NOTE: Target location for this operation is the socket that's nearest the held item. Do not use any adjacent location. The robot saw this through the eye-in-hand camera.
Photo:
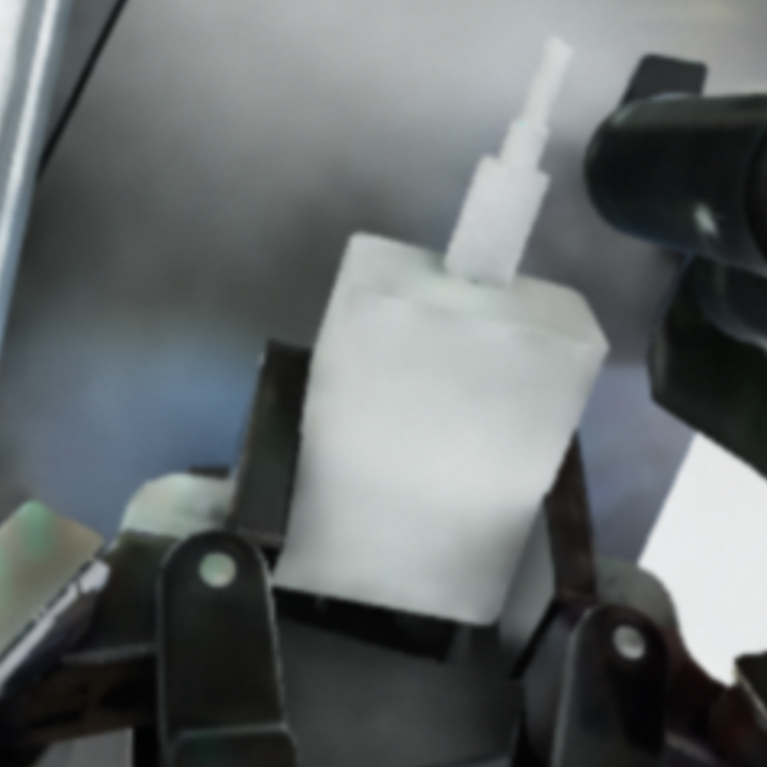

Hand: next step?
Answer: Twist the held item 9 degrees clockwise, as seen from its back end. Move the held item 1.5 mm to the left and 4.1 mm away from the viewer. Then guide it straight in.

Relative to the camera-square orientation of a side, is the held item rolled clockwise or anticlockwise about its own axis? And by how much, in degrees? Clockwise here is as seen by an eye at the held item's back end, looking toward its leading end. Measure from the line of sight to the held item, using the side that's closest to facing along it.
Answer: Anticlockwise, 15 degrees

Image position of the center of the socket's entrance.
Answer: (357, 589)

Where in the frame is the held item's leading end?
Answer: (360, 608)

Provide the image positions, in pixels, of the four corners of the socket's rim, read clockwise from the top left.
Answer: (257, 516), (473, 578), (468, 671), (223, 601)

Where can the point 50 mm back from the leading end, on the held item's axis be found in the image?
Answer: (461, 326)

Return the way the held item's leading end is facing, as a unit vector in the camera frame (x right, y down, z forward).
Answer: [-0.32, 0.91, 0.27]

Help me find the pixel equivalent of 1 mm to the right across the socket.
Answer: 6.3

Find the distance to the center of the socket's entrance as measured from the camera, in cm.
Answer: 17.9 cm

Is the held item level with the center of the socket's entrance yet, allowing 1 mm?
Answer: Yes

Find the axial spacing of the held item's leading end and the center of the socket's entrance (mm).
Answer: 0.2 mm

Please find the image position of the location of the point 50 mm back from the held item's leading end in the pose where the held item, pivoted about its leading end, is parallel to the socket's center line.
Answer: (455, 326)

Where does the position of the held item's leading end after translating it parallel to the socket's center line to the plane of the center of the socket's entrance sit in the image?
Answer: (360, 609)
